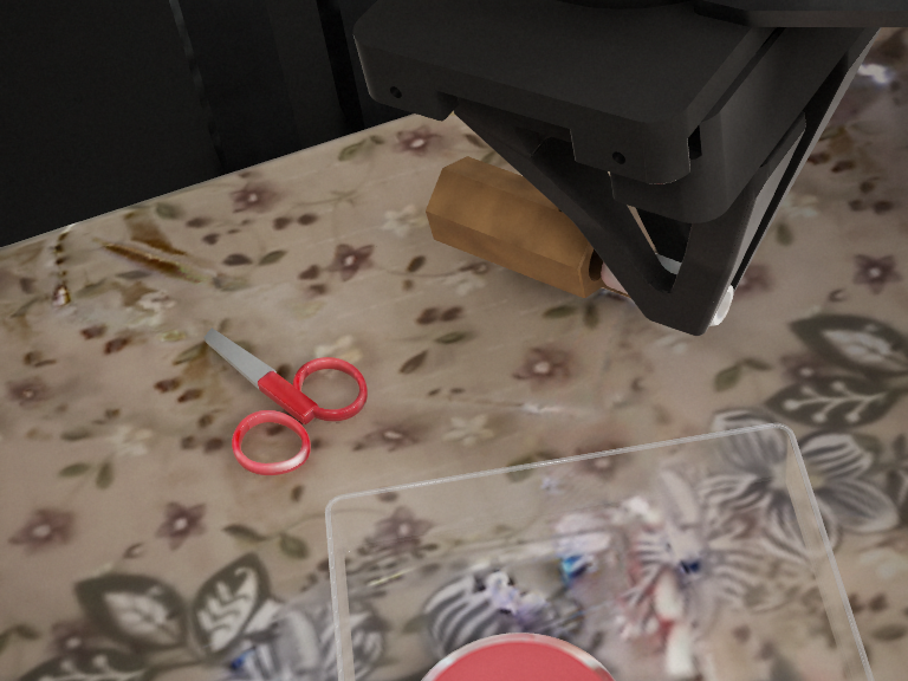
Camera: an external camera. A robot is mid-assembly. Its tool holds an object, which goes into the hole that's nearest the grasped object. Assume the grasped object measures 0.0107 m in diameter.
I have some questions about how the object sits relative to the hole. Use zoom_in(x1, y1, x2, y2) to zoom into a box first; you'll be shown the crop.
zoom_in(520, 140, 720, 340)
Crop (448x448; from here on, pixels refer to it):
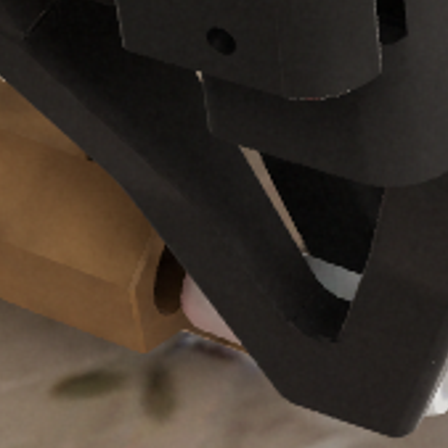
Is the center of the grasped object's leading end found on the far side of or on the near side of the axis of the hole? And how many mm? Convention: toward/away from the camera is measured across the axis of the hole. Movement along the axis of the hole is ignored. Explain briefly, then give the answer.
Leading end at (204, 273), hole at (185, 257)
Gap along the axis ≈ 1.7 mm
Pushed straight in, it lands at (189, 267)
Its miss has a component of 7.4 px to the far side
Scale that way ≈ 3.76 px/mm
Offset = 7.4 / 3.76 = 2.0 mm
Answer: 2.0 mm to the far side
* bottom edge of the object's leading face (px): (184, 323)
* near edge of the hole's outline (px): (162, 249)
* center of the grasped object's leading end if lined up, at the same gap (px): (200, 263)
